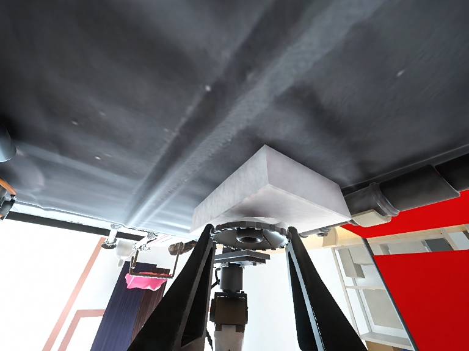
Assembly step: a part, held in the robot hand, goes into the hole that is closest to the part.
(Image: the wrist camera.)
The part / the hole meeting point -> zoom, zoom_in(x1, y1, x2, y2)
zoom_in(180, 140, 330, 290)
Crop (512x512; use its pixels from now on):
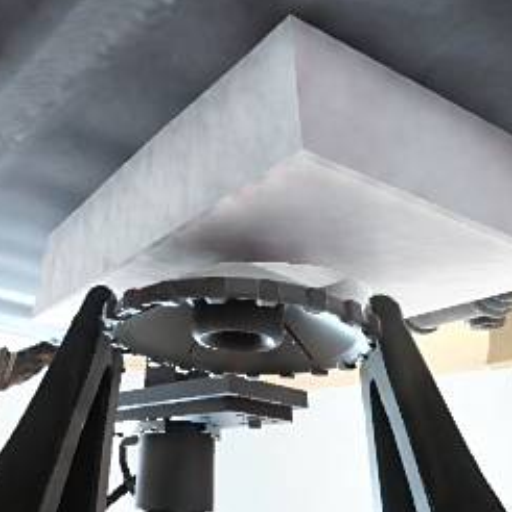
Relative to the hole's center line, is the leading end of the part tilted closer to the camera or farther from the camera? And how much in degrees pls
2.3 degrees farther
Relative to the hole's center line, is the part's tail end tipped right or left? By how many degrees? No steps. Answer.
1.2 degrees left
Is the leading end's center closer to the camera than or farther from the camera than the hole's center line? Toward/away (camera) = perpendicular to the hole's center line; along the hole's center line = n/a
Closer
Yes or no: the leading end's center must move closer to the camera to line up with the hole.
No
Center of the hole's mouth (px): [269, 298]
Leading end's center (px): [238, 272]
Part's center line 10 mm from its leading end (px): [237, 320]
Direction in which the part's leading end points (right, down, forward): [0.07, -0.79, 0.61]
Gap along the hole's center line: 1.2 mm
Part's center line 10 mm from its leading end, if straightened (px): [238, 321]
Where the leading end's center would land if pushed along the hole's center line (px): [238, 266]
